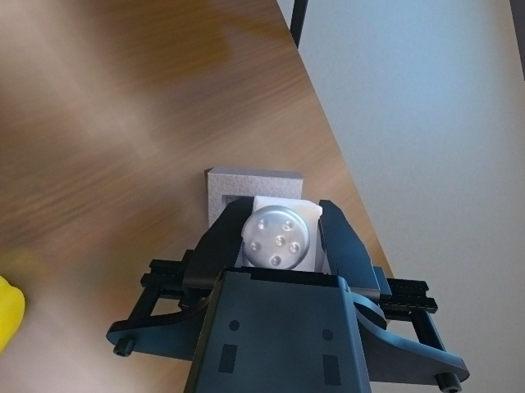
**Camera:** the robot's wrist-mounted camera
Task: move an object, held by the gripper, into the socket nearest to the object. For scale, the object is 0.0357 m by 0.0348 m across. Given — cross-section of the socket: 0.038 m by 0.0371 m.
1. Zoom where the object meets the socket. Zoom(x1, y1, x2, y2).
zoom(150, 140, 390, 380)
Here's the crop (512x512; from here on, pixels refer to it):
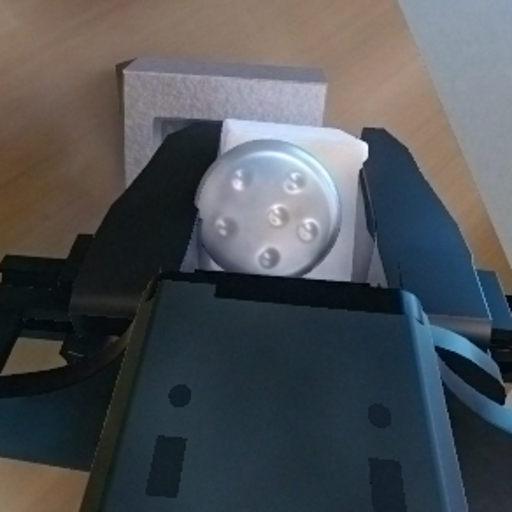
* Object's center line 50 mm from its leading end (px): (283, 208)
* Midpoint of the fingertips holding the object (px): (285, 159)
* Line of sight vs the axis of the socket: 24°
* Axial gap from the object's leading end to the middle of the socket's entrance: 7.7 mm
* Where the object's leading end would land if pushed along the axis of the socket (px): (274, 171)
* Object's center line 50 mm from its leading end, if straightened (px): (277, 280)
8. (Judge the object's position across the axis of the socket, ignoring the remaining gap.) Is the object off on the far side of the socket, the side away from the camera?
No
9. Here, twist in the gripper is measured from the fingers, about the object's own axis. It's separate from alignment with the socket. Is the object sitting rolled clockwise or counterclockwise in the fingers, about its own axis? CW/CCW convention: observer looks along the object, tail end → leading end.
Clockwise
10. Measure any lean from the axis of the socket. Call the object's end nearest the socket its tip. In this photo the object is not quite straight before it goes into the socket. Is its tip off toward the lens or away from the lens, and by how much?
Away from the lens, 18°
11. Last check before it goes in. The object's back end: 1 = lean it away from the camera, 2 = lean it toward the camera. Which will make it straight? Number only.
1
